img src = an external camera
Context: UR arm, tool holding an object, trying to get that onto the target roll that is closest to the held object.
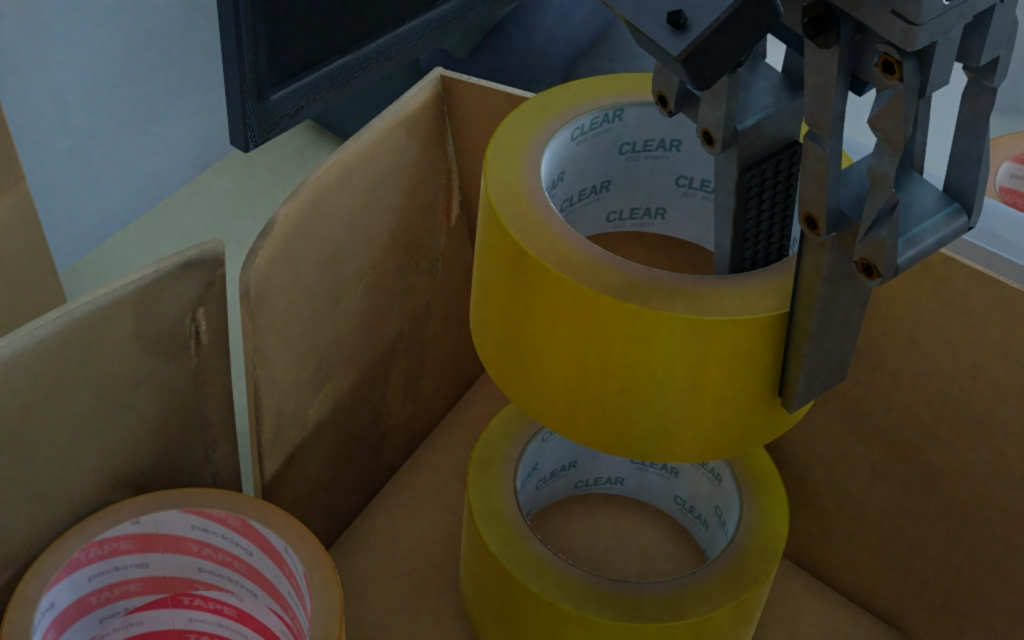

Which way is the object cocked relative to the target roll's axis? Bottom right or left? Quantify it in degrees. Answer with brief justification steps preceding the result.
Bottom at (647, 325)
50 mm back along its center line: (674, 209)
If it were straight, that would be at (671, 206)
The difference has a component of 2.9 px right
At about 3.28 px/mm, that's 2.9 / 3.28 = 0.9 mm
Its tail end leans asin(0.9 / 50) = 1° that way, so its bottom points left
Final answer: left, 1 degree

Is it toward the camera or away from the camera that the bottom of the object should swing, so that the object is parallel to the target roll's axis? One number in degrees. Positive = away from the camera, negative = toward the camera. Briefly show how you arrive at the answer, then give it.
If it were straight, the object would be seen about 48° from end-on
It's seen about 47° from end-on
Its tail end leans 48 - 47 = 1° toward the camera, so its bottom points away from the camera
Final answer: -1

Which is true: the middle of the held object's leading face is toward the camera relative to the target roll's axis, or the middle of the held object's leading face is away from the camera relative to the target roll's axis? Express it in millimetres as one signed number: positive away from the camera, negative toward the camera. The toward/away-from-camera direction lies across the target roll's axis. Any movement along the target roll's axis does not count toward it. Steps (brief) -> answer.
Bottom at (647, 325), target roll at (628, 487)
Gap along the axis ≈ 80.5 mm
Pushed straight on, it lands at (615, 481)
Its miss has a component of 3.5 px away from the camera
Scale that way ≈ 2.02 px/mm
Offset = 3.5 / 2.02 = 1.7 mm
Final answer: 1.7

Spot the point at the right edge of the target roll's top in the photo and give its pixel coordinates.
(790, 523)

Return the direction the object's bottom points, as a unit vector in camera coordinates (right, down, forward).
[-0.09, 0.72, 0.69]

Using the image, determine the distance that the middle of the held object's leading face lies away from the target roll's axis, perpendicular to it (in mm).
5.4 mm
